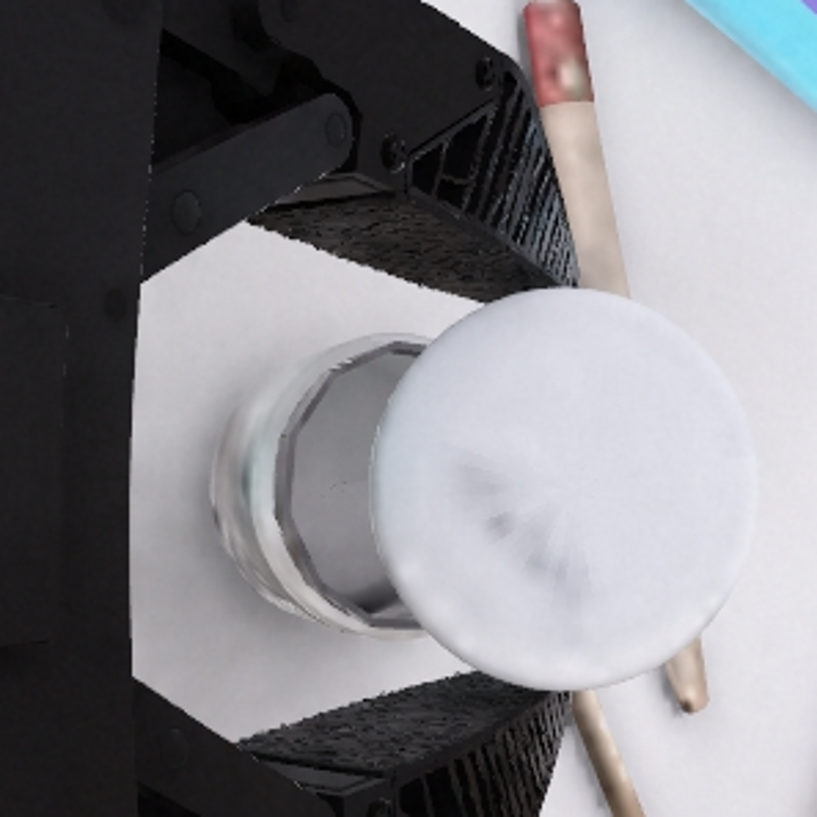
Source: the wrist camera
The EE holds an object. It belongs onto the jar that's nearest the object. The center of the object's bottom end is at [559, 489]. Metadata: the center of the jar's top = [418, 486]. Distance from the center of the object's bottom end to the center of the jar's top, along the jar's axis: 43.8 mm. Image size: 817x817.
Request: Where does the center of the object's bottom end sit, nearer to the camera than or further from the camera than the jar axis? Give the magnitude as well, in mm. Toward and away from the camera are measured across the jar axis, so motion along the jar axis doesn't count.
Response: Further, 6 mm

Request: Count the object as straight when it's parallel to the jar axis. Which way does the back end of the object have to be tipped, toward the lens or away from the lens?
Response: Away from the lens

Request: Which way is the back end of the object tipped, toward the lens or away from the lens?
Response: Toward the lens

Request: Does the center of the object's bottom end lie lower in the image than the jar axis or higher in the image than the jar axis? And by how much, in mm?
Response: Lower, 1 mm

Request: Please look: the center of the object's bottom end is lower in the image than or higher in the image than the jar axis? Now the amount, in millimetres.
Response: Lower, 1 mm

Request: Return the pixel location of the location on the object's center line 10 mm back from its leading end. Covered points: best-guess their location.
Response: [572, 489]

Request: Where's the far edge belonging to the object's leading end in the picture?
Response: [741, 488]

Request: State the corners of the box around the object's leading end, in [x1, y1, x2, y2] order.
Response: [368, 296, 740, 682]

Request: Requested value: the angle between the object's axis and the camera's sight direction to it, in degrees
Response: 10.5°

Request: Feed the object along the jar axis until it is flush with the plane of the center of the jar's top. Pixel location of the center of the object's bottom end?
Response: [450, 489]

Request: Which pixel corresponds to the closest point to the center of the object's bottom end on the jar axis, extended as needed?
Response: [522, 486]
